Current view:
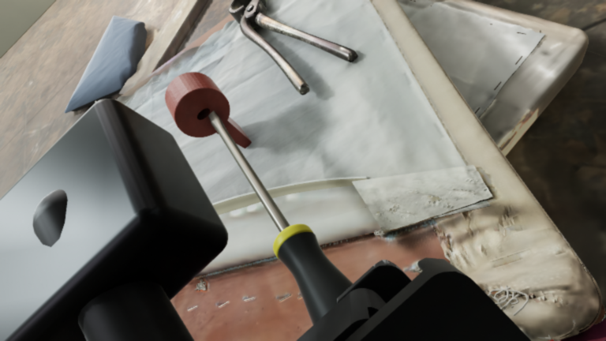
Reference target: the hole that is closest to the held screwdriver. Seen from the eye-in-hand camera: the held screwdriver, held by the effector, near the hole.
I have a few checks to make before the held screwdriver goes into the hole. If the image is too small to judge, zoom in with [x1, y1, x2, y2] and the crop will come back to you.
[150, 60, 250, 160]
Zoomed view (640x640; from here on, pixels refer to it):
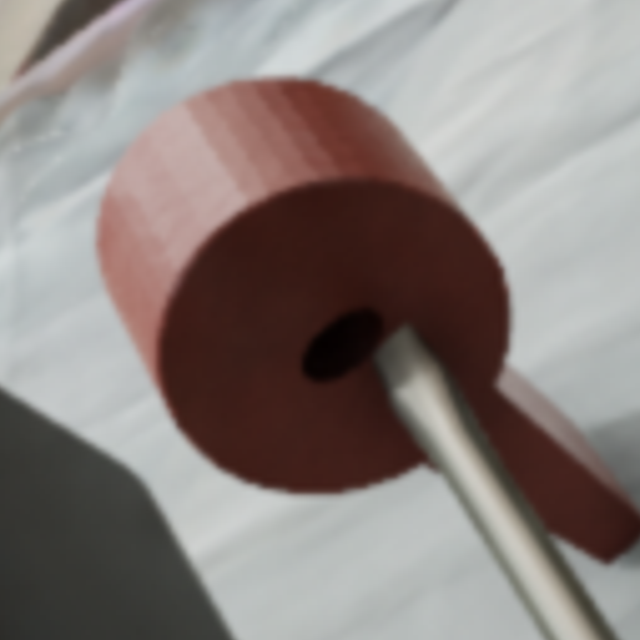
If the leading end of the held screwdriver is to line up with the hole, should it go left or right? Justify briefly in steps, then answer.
Leading end at [390, 342], hole at [342, 345]
Gap along the axis ≈ 2.7 mm
Pushed straight in, it lands at [384, 332]
Its miss has a component of 41.6 px right
Scale that way ≈ 7.21 px/mm
Offset = 41.6 / 7.21 = 5.8 mm
Answer: left
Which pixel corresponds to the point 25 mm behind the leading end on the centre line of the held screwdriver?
[449, 433]
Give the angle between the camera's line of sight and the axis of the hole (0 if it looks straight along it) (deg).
34
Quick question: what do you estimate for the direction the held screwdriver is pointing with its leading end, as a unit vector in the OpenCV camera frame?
[-0.49, -0.60, 0.64]
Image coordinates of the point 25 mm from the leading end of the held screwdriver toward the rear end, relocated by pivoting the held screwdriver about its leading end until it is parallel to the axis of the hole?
[452, 433]
